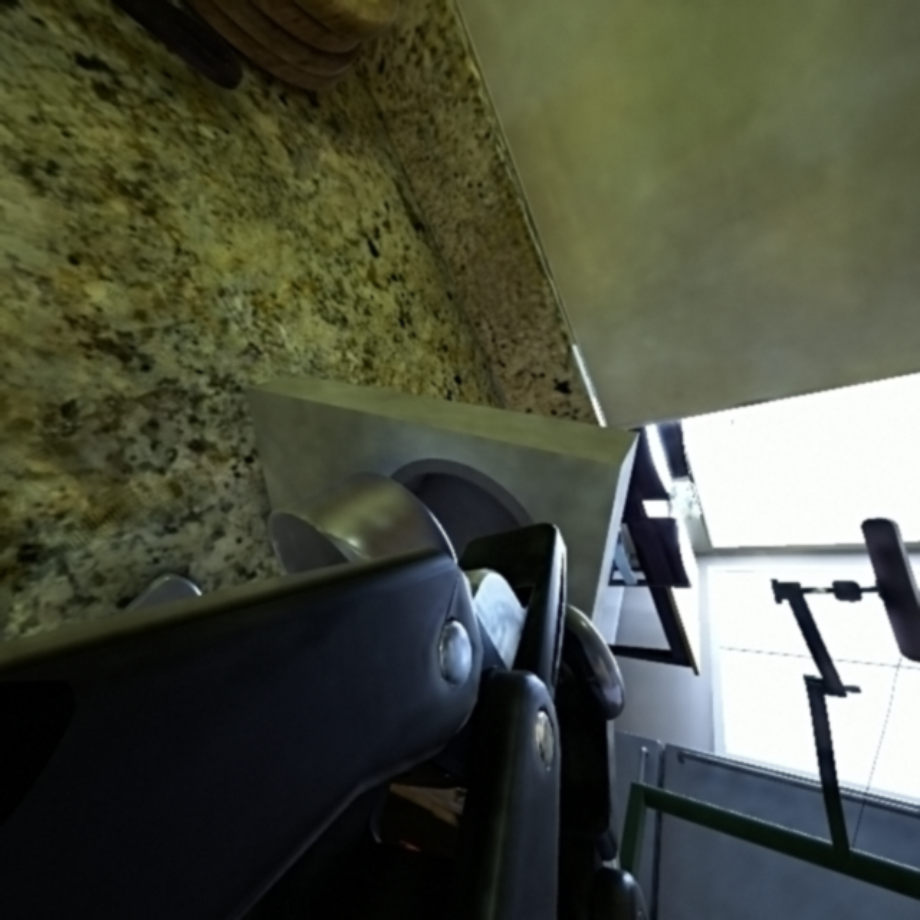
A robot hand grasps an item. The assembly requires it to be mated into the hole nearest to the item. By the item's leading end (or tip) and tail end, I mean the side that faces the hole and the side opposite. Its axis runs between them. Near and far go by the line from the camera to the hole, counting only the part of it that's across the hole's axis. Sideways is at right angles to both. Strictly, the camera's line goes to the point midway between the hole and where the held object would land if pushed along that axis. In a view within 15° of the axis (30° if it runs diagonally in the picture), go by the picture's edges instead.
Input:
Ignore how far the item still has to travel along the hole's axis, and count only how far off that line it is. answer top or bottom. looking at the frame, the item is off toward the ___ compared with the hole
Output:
top

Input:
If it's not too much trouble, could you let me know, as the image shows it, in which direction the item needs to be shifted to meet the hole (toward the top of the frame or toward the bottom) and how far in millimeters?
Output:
Toward the bottom of the frame, 19.6 mm

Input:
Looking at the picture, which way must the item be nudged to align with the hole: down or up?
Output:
Down

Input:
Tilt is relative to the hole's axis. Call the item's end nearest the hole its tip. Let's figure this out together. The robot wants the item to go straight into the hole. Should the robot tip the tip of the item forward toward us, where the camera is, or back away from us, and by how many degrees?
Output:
Back away from us, 10 degrees.

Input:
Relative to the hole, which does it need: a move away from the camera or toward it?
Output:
toward
